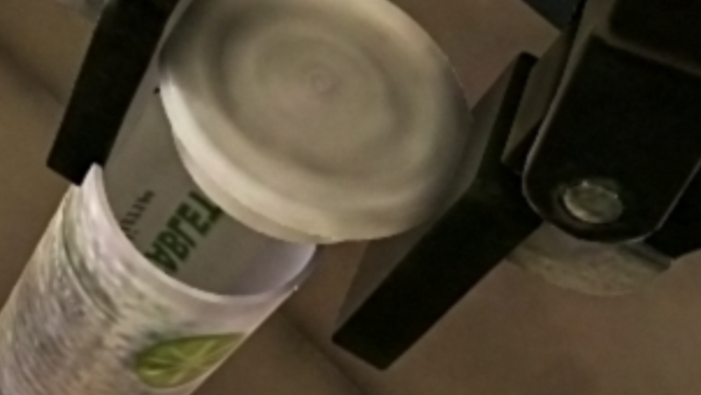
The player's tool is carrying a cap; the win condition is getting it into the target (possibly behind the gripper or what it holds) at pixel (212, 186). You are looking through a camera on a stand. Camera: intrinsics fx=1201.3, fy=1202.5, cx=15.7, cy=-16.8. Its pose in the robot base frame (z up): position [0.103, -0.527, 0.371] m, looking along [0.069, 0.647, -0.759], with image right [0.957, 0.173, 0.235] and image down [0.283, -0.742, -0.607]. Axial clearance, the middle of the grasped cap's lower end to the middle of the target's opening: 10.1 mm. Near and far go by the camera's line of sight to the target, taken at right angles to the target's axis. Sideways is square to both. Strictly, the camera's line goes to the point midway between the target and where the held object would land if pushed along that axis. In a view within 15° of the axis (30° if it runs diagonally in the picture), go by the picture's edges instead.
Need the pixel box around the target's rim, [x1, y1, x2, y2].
[100, 89, 321, 296]

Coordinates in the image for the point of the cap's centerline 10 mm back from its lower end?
(318, 86)

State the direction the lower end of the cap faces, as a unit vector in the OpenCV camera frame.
[-0.18, 0.64, 0.74]

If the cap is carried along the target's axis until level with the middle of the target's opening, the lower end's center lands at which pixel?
(252, 179)

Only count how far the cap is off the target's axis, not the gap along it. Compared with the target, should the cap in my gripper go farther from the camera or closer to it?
It should go closer to the camera.

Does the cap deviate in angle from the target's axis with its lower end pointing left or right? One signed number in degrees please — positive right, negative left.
3.6

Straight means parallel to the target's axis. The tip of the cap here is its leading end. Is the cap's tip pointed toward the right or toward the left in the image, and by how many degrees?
Toward the right, 3.6°

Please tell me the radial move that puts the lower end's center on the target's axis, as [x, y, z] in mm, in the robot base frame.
[-4.9, -2.6, 0.0]

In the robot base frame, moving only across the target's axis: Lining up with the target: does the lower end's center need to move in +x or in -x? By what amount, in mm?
-x, 4.9 mm

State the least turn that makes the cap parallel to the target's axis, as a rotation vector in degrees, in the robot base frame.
[2, 3, 0]

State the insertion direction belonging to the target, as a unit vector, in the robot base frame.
[0.00, 0.00, -1.00]
